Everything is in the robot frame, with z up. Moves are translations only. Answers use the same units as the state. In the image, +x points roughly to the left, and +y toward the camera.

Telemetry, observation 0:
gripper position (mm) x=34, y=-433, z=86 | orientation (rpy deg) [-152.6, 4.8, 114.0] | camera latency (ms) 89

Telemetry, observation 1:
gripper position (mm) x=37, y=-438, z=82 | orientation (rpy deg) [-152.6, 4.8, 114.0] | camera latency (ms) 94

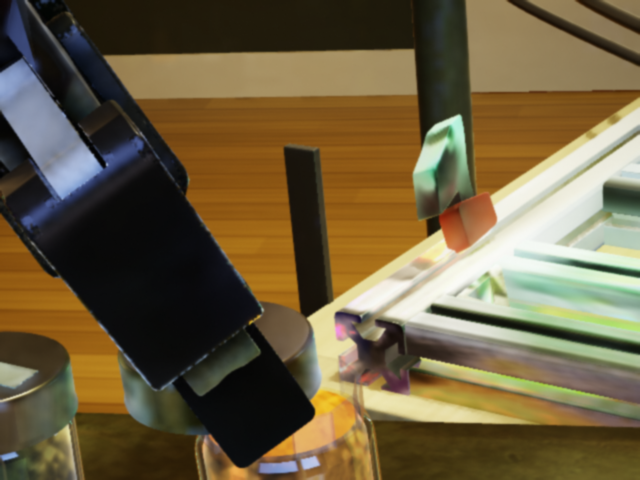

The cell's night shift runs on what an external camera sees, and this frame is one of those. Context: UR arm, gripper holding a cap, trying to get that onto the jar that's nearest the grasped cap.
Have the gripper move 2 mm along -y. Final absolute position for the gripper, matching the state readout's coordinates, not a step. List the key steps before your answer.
Now at x=37, y=-438, z=82
Move by x=0, y=-2, z=0
x: 37 + 0 = 37
y: -438 - 2 = -440
z: 82 + 0 = 82
Answer: x=37, y=-440, z=82
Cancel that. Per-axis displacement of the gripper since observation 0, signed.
x=3, y=-5, z=-4
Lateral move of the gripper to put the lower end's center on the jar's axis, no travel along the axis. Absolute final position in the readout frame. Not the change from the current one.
x=25, y=-445, z=82
